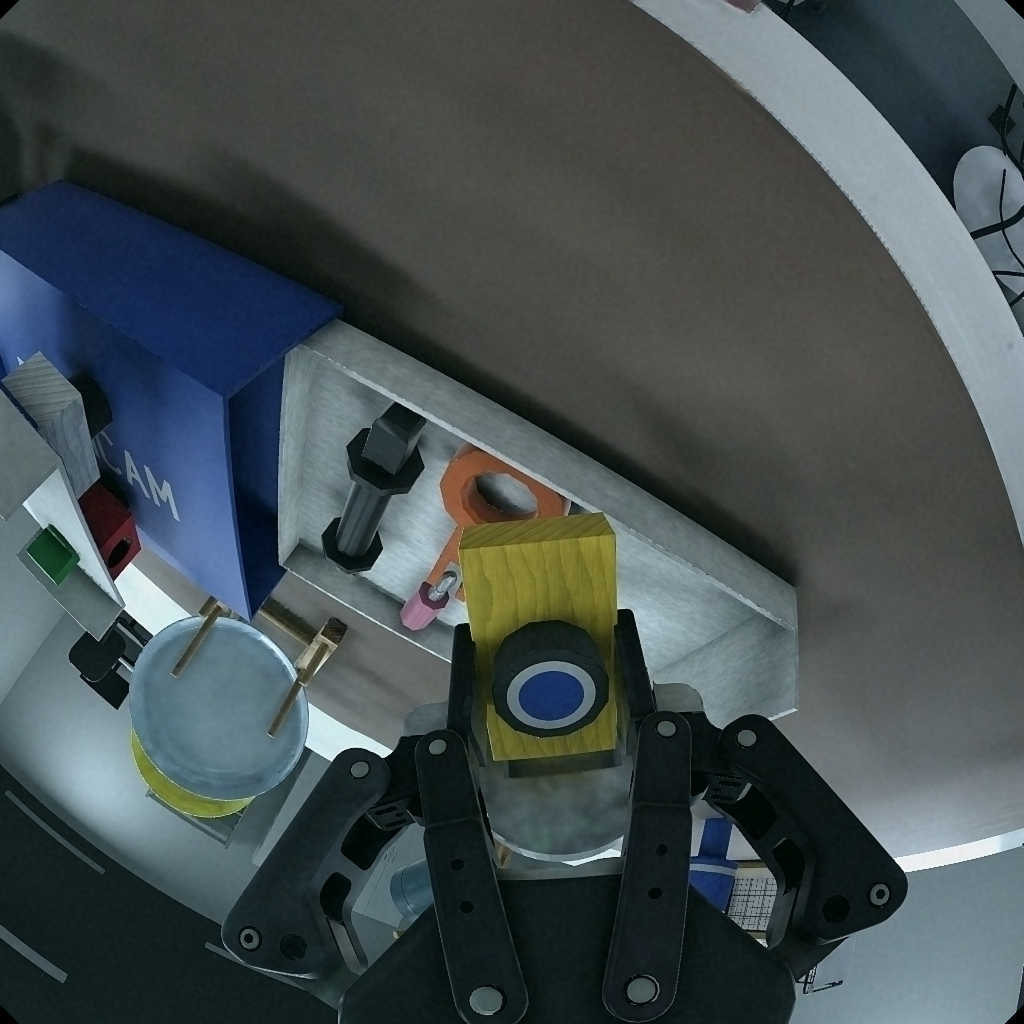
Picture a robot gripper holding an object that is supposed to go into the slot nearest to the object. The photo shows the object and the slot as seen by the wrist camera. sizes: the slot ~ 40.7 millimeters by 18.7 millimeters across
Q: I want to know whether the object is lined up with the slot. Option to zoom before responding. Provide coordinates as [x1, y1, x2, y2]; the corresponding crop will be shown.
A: [440, 420, 820, 800]
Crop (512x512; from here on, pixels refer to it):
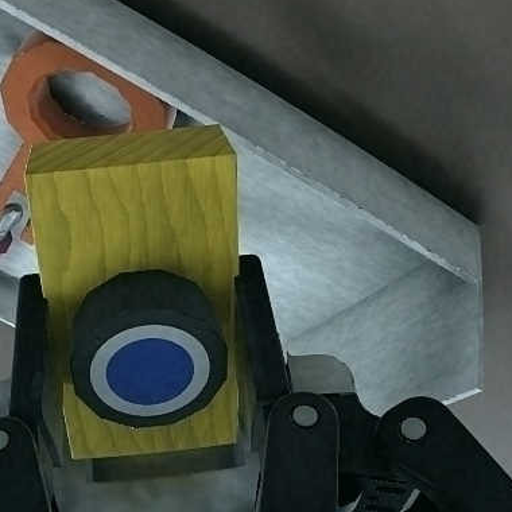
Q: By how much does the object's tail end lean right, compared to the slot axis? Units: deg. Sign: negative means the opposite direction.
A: 0
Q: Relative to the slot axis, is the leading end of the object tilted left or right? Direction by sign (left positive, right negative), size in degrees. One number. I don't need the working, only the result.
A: 0
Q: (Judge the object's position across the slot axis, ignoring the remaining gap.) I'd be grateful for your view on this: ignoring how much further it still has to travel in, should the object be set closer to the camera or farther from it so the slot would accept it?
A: closer
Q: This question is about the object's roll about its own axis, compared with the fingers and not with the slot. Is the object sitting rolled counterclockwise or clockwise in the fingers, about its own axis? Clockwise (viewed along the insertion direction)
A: Counterclockwise
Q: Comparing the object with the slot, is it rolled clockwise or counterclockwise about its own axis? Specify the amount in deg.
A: 0°
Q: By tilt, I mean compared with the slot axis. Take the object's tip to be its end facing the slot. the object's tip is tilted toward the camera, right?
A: yes
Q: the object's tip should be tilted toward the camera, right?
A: no
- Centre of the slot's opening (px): x=162, y=443
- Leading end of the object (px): x=152, y=428
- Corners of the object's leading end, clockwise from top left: x=73, y=411, x=225, y=396, x=237, y=443, x=72, y=460
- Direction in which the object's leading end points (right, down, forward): [0.10, 0.95, 0.31]
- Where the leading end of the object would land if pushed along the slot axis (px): x=153, y=437
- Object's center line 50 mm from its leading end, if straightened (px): x=144, y=338
